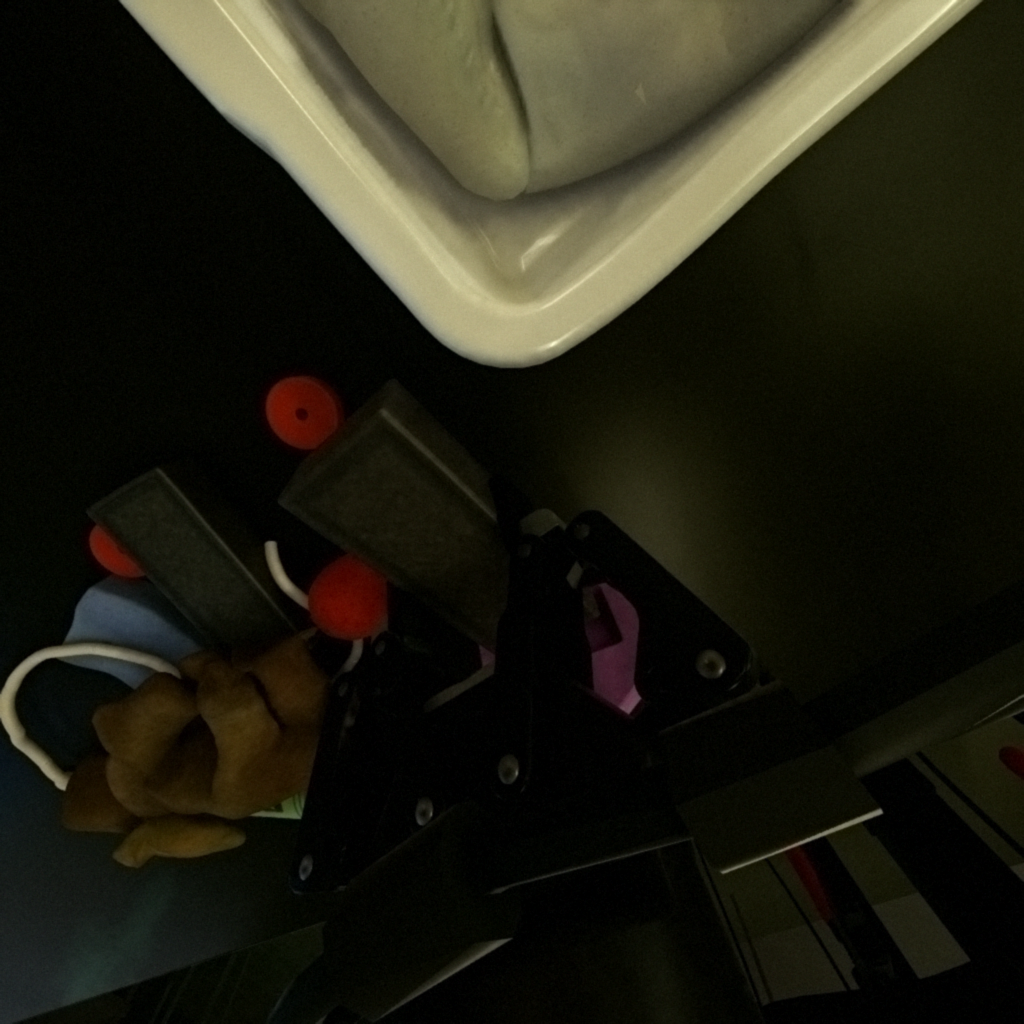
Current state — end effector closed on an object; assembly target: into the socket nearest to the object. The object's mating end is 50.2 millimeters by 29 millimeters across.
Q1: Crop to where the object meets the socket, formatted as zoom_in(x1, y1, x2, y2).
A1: zoom_in(330, 300, 760, 730)
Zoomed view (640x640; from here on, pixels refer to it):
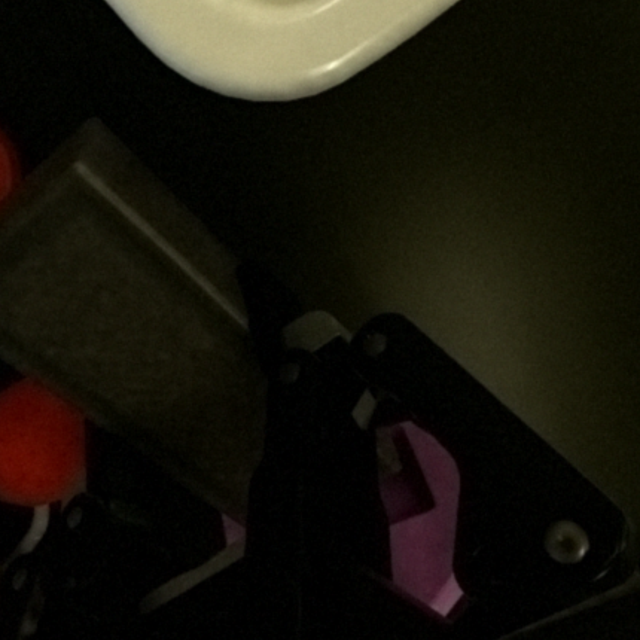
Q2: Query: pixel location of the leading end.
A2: (328, 475)
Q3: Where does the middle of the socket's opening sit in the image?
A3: (342, 492)
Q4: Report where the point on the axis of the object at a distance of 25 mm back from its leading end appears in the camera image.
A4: (280, 435)
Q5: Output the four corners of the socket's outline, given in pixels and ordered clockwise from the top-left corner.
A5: (259, 478), (401, 422), (437, 507), (280, 567)
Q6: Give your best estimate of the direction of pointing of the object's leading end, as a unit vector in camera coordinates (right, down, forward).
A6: [0.62, 0.61, 0.49]
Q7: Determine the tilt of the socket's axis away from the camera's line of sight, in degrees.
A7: 27
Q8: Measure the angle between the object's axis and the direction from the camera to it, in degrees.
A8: 47
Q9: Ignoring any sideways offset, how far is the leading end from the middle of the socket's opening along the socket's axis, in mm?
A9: 9 mm
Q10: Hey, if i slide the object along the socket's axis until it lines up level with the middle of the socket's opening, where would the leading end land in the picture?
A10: (336, 487)
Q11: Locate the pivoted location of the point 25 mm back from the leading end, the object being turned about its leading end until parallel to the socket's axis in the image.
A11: (303, 441)
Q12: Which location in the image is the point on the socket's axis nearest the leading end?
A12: (334, 481)
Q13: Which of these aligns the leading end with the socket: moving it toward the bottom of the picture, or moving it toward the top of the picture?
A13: Down
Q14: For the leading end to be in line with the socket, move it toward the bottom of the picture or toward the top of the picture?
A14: Down
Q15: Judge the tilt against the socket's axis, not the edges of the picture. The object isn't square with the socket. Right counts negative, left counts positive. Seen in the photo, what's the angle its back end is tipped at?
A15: 18°
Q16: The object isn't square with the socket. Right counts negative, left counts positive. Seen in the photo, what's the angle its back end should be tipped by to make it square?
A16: -18°
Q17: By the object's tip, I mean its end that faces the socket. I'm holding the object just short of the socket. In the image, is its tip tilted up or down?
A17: Down
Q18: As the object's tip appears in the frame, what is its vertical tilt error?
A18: Tip tilted down
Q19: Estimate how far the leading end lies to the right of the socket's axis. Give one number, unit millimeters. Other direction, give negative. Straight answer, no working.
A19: -2
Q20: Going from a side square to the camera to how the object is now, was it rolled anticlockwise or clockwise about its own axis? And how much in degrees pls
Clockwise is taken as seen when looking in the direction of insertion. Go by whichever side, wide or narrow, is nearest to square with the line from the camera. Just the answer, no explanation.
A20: 28 deg clockwise
